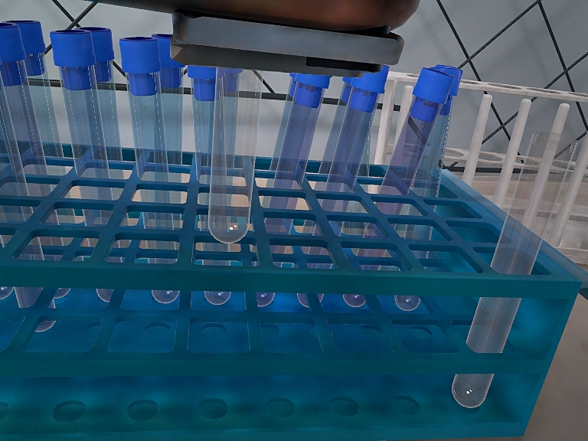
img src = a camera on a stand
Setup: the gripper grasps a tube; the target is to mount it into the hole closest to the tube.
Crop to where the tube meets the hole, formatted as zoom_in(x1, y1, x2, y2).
zoom_in(120, 60, 360, 300)
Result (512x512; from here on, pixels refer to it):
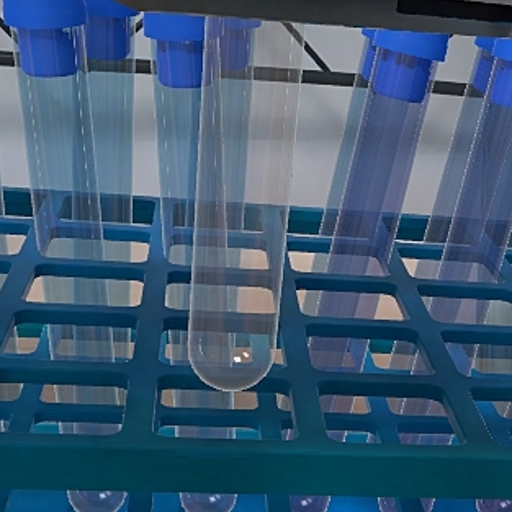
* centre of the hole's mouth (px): (225, 405)
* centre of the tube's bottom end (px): (228, 385)
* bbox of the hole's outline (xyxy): [150, 373, 299, 440]
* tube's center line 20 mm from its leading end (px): (238, 251)
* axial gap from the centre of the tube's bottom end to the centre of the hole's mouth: 1.6 mm
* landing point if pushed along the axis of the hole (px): (228, 396)
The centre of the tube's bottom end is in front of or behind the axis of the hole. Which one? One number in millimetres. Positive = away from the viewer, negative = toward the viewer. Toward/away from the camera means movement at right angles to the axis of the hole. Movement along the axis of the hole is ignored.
2.9
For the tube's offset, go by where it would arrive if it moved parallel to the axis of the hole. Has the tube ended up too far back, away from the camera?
Yes
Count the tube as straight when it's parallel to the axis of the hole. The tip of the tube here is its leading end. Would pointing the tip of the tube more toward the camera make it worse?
No
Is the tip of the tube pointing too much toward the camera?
No
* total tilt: 3 deg
